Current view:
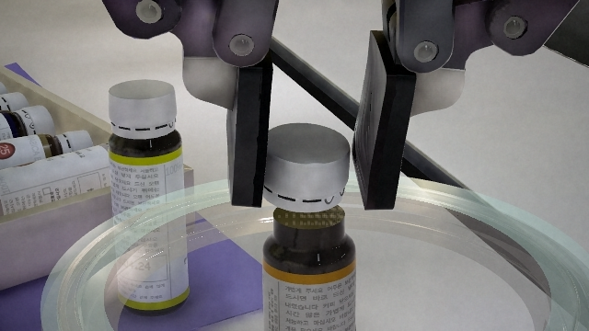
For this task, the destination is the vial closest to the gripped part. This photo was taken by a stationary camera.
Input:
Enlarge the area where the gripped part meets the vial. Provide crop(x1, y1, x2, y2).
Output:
crop(180, 80, 360, 260)
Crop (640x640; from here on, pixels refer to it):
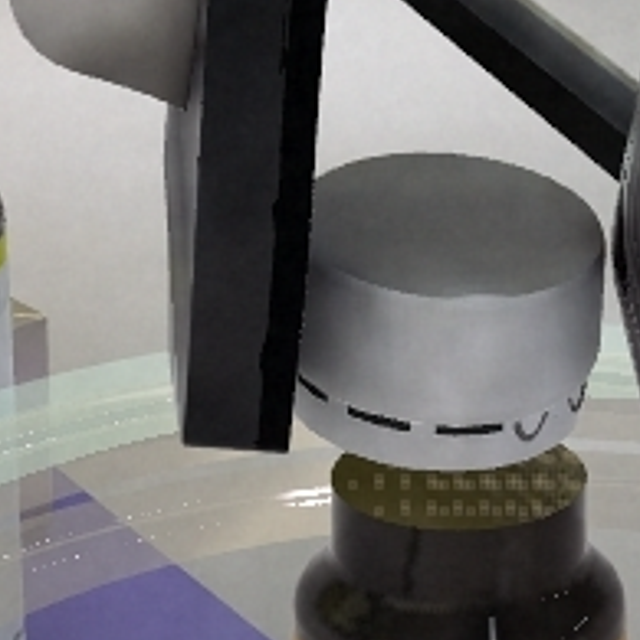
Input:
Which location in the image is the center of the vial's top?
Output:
(458, 474)
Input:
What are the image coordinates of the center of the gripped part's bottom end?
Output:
(432, 393)
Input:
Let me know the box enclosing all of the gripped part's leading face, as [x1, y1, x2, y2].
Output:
[283, 319, 582, 472]
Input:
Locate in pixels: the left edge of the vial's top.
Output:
(329, 475)
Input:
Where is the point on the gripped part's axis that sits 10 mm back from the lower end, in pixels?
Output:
(444, 266)
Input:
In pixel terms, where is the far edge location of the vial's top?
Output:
(458, 422)
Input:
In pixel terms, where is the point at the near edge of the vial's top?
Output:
(459, 530)
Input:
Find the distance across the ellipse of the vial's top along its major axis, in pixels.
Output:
257 px
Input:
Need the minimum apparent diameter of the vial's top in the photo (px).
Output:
107 px
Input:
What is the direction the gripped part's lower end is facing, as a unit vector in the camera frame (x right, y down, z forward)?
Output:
[-0.08, 0.87, 0.49]
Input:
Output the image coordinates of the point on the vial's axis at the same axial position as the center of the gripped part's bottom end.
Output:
(458, 361)
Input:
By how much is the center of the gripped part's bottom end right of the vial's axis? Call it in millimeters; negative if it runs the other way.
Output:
-1.8
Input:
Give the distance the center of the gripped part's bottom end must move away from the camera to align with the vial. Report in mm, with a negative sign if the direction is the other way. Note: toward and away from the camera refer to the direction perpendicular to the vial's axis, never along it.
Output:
5.6
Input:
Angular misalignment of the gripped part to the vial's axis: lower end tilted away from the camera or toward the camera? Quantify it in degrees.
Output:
Away, 7°
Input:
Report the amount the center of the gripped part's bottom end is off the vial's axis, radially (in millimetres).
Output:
5.9 mm
